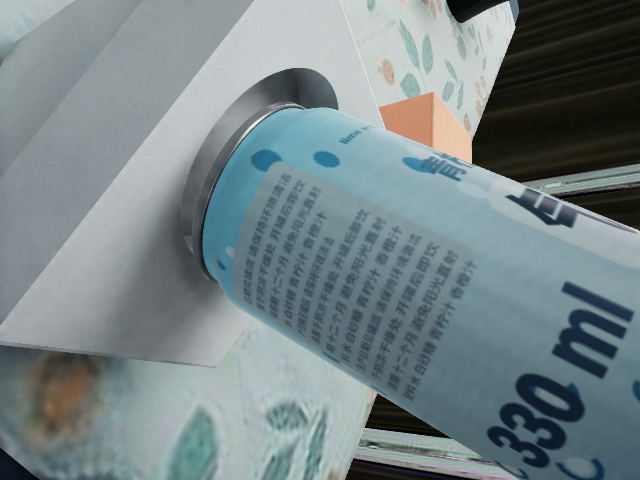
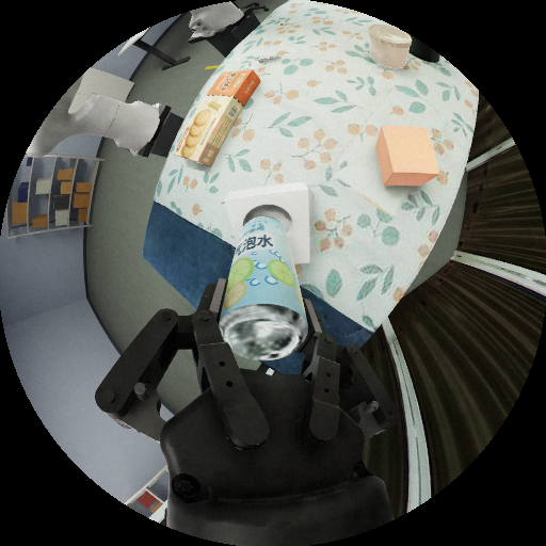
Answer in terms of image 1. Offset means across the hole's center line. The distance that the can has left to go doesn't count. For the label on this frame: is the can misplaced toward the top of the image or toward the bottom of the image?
Bottom
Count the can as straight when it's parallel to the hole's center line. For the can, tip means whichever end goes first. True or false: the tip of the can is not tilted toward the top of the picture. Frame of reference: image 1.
True
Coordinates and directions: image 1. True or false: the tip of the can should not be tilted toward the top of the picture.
False
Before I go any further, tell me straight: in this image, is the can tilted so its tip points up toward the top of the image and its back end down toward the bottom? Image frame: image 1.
No
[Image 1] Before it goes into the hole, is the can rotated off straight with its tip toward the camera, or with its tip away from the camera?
It's rotated with its tip toward the camera.
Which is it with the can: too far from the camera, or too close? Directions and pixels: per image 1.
Too close to the camera, 7.2 mm.
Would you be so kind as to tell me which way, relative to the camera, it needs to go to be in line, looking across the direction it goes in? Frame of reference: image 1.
Away from the camera
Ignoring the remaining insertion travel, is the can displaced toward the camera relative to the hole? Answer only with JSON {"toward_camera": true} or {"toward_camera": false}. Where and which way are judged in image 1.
{"toward_camera": true}
